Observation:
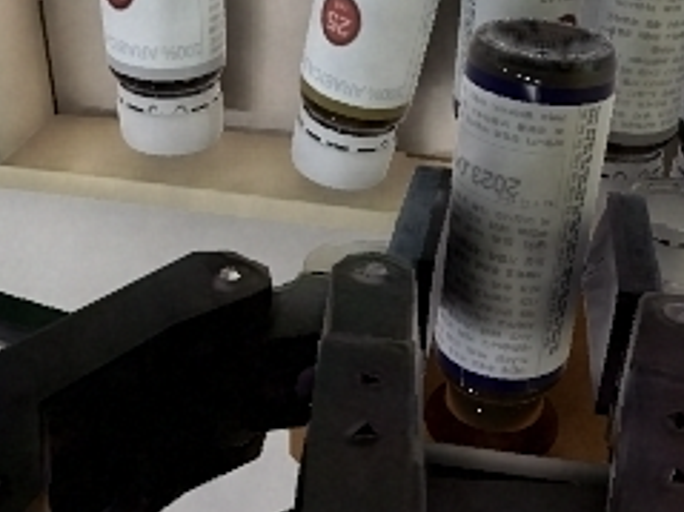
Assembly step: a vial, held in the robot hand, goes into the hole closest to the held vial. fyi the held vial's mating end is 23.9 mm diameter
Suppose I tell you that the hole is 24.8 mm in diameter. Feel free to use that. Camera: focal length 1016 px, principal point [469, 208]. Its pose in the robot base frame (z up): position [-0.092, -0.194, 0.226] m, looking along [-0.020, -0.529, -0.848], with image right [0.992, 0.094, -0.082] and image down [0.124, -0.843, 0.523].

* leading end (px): [493, 400]
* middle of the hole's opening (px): [491, 417]
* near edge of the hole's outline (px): [484, 467]
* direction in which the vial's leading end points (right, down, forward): [-0.10, 0.89, 0.45]
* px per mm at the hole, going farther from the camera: 3.8
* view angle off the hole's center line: 47°
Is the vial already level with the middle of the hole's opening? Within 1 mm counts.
yes
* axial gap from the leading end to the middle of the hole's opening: 0.9 mm
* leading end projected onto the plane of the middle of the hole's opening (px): [493, 403]
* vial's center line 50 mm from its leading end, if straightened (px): [527, 167]
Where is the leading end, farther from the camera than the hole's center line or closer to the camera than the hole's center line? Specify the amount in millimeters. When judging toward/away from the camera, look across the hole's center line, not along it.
farther, 3.7 mm
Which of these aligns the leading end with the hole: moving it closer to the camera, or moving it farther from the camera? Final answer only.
closer
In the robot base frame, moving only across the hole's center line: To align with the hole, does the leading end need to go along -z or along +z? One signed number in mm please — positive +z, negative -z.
3.7
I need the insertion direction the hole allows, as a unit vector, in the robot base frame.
[0.00, -1.00, 0.00]
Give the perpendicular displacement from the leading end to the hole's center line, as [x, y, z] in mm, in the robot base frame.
[-0.1, 0.0, 3.7]
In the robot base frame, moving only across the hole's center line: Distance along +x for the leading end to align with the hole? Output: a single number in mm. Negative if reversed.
-0.1
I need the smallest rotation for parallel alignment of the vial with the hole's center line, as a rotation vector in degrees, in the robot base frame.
[5, 0, 0]
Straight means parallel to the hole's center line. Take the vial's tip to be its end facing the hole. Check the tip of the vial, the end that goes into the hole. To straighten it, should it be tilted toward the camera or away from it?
Away from it
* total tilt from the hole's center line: 5°
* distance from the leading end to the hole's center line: 3.7 mm
